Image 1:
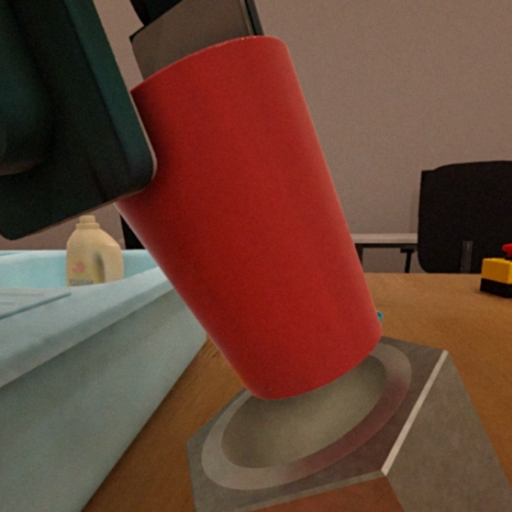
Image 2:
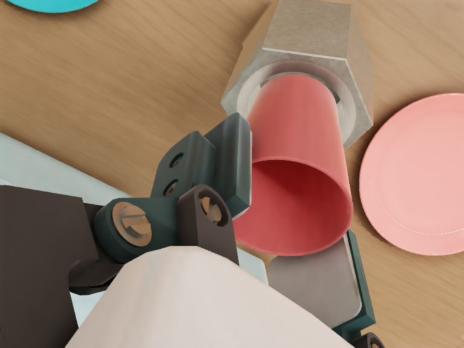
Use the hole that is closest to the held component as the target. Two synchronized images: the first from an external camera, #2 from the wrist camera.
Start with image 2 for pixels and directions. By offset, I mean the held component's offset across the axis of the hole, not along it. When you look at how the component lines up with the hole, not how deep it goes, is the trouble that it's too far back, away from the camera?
No
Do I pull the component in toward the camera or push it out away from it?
Push it out away from the camera, 7.0 mm.
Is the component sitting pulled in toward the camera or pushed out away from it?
Pulled in toward the camera, 7.0 mm.
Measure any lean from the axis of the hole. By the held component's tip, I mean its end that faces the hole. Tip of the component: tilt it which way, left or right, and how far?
3° to the right
